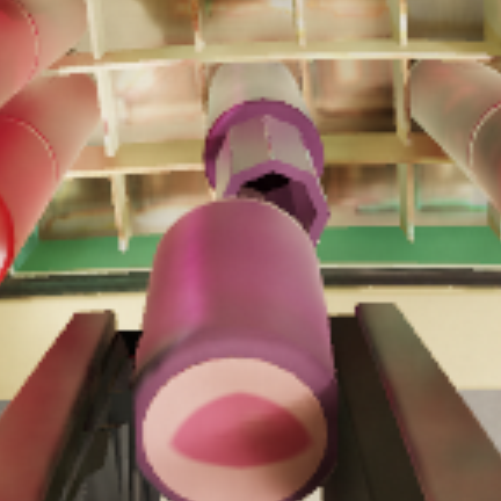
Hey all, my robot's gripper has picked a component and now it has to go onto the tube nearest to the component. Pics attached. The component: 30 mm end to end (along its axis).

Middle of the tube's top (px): (273, 213)
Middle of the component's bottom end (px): (235, 273)
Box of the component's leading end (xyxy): [152, 195, 318, 346]
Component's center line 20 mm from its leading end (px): (235, 370)
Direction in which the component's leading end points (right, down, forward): [0.01, -0.60, 0.80]
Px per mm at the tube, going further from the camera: 8.4
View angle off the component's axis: 24°
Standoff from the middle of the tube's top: 11.8 mm
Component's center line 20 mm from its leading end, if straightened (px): (238, 356)
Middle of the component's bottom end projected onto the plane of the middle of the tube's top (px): (234, 237)
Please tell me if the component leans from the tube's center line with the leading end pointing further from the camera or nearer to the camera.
Nearer
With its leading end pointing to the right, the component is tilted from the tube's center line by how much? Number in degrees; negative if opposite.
1
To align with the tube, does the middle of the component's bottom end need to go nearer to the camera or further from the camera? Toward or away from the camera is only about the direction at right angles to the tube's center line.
Nearer
